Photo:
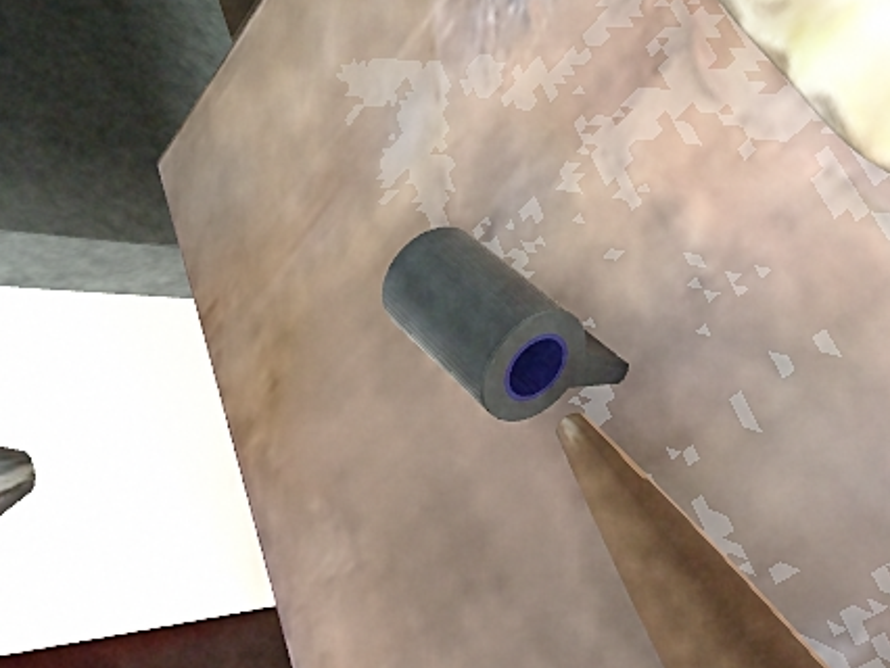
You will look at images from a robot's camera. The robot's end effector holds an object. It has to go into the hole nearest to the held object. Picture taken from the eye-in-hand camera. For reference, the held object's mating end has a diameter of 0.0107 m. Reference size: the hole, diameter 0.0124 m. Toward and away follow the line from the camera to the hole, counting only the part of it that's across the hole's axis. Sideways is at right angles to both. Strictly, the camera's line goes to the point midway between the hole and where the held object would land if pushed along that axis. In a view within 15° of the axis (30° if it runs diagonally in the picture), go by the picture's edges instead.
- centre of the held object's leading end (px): (569, 421)
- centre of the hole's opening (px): (536, 367)

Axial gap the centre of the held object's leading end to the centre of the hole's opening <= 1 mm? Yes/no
no
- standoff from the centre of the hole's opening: 0.0121 m
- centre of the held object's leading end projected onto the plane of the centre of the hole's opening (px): (529, 386)
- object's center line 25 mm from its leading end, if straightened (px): (662, 504)
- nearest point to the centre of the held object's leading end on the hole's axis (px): (576, 402)

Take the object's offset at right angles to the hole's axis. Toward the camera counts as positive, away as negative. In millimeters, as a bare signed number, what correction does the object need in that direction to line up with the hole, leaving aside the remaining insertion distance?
2.2

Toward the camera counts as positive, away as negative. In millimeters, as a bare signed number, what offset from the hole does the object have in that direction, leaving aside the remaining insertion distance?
-2.2

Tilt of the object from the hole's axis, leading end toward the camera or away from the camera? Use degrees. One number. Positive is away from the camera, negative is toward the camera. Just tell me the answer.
5.1

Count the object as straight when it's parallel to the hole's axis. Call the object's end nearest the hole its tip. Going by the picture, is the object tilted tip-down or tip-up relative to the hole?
tip-up
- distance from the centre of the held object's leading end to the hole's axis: 0.0042 m
